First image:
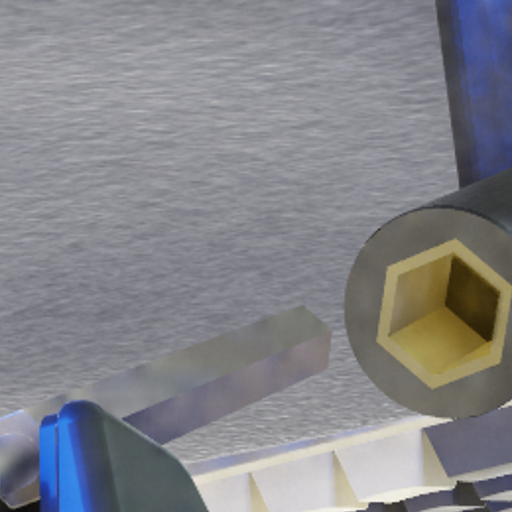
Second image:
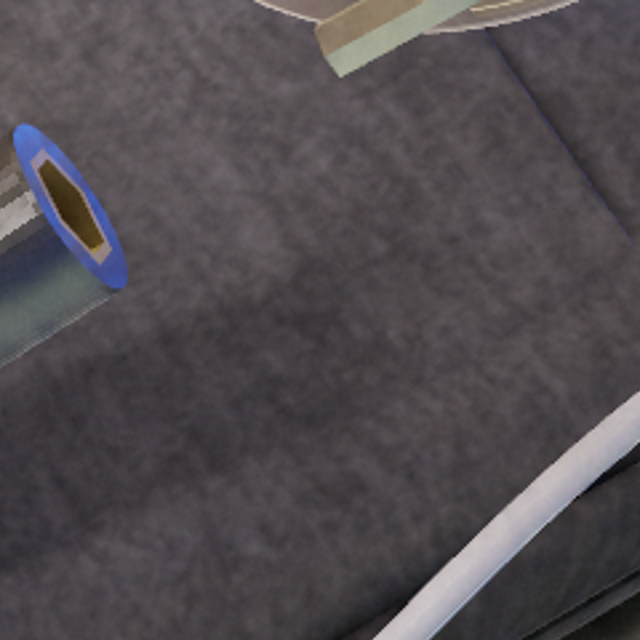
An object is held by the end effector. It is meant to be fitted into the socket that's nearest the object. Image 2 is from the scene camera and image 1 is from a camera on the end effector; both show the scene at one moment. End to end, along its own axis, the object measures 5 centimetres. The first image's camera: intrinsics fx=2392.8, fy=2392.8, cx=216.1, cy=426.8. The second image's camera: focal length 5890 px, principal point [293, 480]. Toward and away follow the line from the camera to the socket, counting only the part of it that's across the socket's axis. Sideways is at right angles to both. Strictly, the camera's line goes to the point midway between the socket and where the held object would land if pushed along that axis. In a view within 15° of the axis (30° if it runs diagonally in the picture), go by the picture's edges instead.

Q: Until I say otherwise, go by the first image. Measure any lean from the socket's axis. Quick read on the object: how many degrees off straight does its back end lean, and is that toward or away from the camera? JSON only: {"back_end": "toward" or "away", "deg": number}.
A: {"back_end": "toward", "deg": 3.7}

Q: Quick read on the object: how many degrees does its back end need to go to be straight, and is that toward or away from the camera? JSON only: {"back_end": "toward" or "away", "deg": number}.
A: {"back_end": "away", "deg": 3.7}

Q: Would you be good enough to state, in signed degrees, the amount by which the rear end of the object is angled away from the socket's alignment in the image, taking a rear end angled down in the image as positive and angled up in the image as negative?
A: -1.5°

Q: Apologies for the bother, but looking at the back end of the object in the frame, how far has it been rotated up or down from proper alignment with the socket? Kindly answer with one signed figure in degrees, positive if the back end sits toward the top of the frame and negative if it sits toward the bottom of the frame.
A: +1.5°

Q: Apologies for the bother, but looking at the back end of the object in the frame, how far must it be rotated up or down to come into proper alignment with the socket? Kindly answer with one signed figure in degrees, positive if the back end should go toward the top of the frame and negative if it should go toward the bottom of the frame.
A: -1.5°

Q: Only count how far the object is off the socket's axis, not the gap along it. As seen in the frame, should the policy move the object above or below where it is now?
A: Below

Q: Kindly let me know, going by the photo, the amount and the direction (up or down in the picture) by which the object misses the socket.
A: Up, 3.2 mm

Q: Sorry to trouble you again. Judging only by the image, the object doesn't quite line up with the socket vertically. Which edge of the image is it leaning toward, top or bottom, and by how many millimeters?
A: Top, 3.2 mm
